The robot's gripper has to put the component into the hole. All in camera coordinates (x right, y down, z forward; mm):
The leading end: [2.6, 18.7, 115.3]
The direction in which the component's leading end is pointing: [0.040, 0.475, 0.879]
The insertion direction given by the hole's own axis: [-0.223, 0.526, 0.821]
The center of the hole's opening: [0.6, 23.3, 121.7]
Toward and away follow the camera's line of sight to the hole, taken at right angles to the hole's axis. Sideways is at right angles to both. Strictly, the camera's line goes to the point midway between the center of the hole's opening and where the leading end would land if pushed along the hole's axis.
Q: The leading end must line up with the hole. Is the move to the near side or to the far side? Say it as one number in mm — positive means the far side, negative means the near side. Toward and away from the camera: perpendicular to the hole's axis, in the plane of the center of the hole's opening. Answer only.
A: 0
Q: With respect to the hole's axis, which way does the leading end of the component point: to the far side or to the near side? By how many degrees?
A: 11° to the far side
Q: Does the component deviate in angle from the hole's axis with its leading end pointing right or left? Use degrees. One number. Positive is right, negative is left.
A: 11
